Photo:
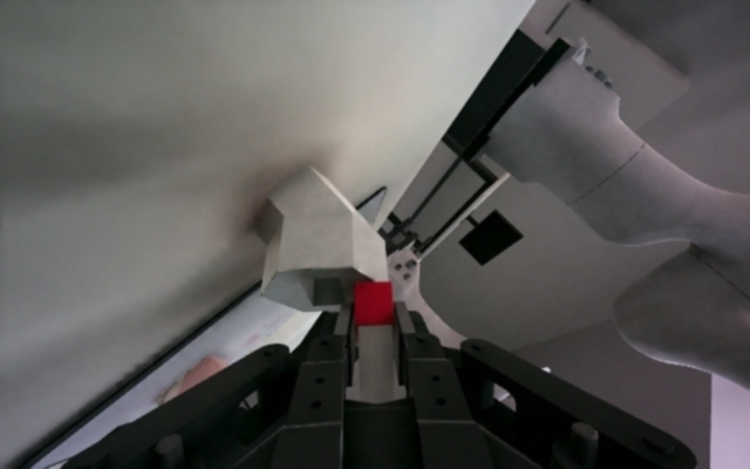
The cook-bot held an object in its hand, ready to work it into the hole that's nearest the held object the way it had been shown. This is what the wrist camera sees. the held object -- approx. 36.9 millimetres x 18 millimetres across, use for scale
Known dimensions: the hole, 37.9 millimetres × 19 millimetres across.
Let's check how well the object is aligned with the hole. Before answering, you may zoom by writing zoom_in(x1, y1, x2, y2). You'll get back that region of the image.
zoom_in(240, 239, 470, 469)
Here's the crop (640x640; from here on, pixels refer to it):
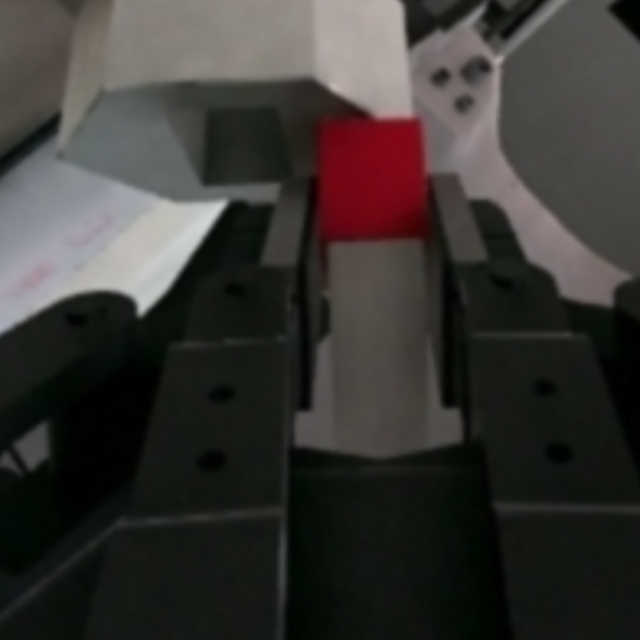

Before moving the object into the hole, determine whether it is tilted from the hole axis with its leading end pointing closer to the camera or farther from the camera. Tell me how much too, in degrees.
0°

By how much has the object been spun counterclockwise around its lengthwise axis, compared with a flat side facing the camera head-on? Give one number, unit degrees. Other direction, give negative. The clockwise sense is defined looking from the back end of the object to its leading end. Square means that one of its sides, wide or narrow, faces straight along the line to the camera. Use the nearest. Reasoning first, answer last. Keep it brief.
Across its leading end, its midline runs from x=320, y=158 to x=414, y=155
Square to the camera, that would run from x=320, y=158 to x=414, y=154
So it's rolled about 2° clockwise
Answer: -2

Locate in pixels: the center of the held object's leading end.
x=367, y=156

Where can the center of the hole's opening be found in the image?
x=236, y=150

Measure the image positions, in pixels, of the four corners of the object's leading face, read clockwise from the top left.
x=317, y=119, x=422, y=116, x=408, y=187, x=322, y=190

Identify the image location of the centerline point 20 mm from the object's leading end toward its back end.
x=371, y=264

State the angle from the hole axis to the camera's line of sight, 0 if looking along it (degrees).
69

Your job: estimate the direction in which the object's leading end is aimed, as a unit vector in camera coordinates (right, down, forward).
[-0.04, -0.85, 0.53]

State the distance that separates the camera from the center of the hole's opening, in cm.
16.6 cm

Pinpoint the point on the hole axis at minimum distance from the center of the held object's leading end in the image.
x=235, y=157

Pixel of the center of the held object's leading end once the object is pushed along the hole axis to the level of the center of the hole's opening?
x=367, y=149
